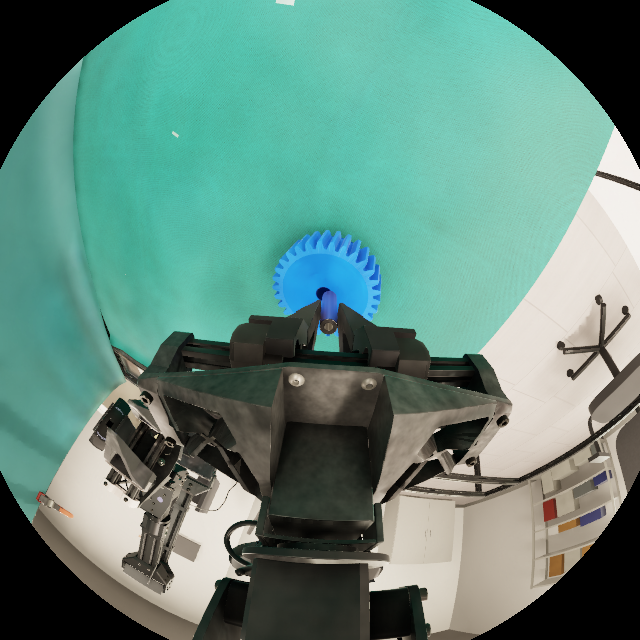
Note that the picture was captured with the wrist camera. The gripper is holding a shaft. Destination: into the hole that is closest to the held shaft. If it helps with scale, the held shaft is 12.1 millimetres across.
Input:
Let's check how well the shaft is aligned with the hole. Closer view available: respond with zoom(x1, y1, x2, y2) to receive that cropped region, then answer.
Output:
zoom(270, 270, 370, 370)
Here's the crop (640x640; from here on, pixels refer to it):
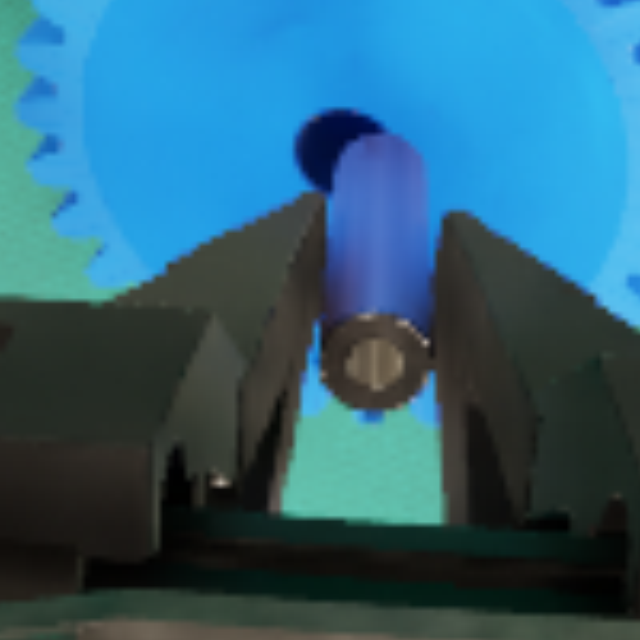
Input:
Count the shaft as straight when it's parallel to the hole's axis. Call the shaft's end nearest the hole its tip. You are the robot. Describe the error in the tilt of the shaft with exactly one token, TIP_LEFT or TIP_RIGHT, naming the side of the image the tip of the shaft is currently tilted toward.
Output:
TIP_LEFT
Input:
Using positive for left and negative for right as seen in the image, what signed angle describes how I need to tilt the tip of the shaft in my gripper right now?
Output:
-6.5°
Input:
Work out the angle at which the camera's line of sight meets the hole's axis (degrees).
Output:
34.1
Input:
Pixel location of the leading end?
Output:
(380, 174)
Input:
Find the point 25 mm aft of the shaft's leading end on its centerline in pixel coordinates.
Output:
(378, 251)
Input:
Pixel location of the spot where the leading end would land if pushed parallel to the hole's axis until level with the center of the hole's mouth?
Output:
(385, 162)
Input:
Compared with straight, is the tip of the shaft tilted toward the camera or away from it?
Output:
The tip is tilted 14.0° away from the camera.
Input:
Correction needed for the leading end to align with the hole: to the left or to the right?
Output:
Left
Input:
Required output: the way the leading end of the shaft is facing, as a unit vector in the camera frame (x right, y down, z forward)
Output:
[0.05, -0.45, 0.89]
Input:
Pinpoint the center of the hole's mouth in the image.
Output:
(346, 156)
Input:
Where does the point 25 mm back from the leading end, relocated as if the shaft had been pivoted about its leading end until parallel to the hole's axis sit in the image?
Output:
(339, 283)
